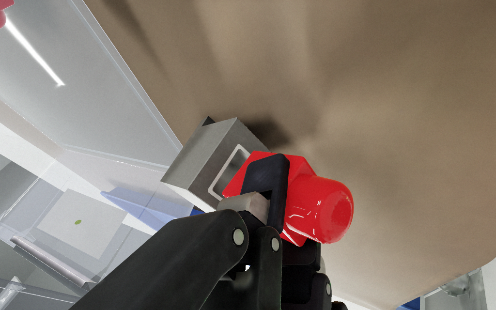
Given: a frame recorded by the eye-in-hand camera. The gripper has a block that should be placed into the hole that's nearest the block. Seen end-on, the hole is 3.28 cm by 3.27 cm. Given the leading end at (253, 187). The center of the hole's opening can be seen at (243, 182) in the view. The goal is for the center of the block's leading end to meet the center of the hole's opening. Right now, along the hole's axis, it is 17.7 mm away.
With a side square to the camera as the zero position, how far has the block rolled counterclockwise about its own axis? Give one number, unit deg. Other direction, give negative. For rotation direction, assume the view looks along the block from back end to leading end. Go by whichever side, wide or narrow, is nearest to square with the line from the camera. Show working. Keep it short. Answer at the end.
Across its leading end, its midline runs from (238, 209) to (268, 166)
Square to the camera, that would run from (245, 213) to (261, 161)
So it's rolled about 23° clockwise
Final answer: -23

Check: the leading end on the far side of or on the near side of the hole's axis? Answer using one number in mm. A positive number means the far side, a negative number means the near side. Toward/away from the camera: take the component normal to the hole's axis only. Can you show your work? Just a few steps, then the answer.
Leading end at (253, 187), hole at (243, 182)
Gap along the axis ≈ 17.7 mm
Pushed straight in, it lands at (237, 184)
Its miss has a component of 4.7 px to the near side
Scale that way ≈ 1.28 px/mm
Offset = 4.7 / 1.28 = 3.7 mm
Final answer: -3.7

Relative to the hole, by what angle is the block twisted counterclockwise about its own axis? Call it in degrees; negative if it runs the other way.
-4

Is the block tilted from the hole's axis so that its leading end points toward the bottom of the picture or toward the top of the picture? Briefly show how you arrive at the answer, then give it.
Leading end at (253, 187)
50 mm back along its center line: (326, 210)
If it were straight, that would be at (323, 199)
The difference has a component of 10.6 px toward the bottom of the picture
At about 2.41 px/mm, that's 10.6 / 2.41 = 4.4 mm
Its back end leans asin(4.4 / 50) = 5° that way, so its leading end points toward the top of the picture
Final answer: up

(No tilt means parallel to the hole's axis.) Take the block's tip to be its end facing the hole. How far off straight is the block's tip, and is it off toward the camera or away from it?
4°, toward the camera

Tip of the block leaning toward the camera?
Yes

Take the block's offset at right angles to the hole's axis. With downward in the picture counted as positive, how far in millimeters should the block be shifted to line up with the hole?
-1.8 mm

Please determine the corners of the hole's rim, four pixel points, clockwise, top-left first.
(239, 147), (269, 176), (247, 216), (211, 190)

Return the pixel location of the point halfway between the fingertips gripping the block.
(285, 181)

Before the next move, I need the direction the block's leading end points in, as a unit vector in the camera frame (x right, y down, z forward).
[-0.60, -0.09, 0.80]
